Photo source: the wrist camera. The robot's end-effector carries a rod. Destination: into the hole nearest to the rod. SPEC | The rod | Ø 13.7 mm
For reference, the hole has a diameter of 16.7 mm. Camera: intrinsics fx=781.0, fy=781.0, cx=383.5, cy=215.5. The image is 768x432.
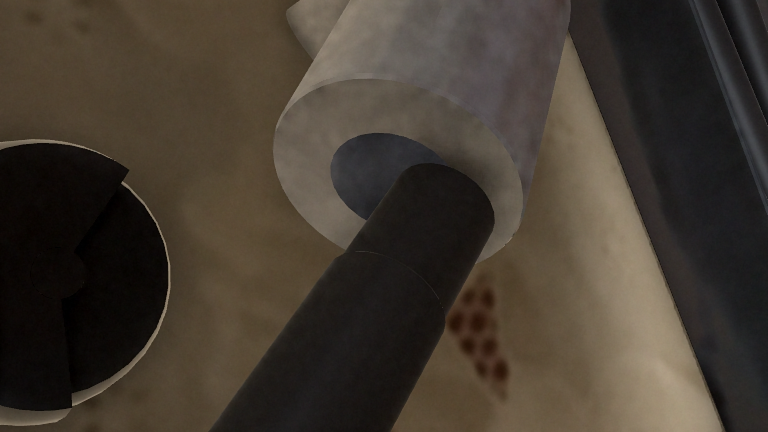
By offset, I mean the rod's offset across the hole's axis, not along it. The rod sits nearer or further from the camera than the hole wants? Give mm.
Nearer, 3.4 mm.

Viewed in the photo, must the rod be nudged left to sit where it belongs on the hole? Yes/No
Yes

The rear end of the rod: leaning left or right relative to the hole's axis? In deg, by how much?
9.7 deg left

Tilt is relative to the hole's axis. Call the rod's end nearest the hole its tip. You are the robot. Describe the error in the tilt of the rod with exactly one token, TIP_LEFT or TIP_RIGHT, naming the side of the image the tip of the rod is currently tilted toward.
TIP_RIGHT

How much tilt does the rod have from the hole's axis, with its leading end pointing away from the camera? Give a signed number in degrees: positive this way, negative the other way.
0.8

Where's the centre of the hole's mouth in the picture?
(394, 185)

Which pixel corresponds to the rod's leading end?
(445, 204)

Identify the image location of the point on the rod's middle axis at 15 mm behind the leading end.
(390, 291)

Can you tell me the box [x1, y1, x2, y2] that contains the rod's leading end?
[396, 160, 496, 245]

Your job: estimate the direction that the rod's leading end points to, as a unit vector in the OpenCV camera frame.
[0.43, -0.62, 0.66]

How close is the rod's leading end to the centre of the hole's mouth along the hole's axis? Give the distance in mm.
3.2 mm

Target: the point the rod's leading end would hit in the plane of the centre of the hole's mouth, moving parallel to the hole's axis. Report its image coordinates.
(451, 186)

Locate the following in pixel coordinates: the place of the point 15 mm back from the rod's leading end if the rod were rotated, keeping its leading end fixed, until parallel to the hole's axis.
(412, 302)
